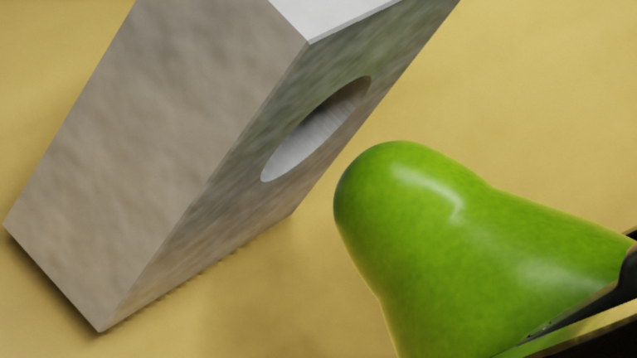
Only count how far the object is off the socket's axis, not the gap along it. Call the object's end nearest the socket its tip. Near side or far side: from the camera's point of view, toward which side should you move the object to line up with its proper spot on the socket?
Far side

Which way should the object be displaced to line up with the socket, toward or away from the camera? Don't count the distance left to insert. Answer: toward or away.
away

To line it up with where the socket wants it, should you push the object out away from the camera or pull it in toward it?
Push out

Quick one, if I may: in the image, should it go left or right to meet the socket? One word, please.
left

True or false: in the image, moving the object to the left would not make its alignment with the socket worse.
True
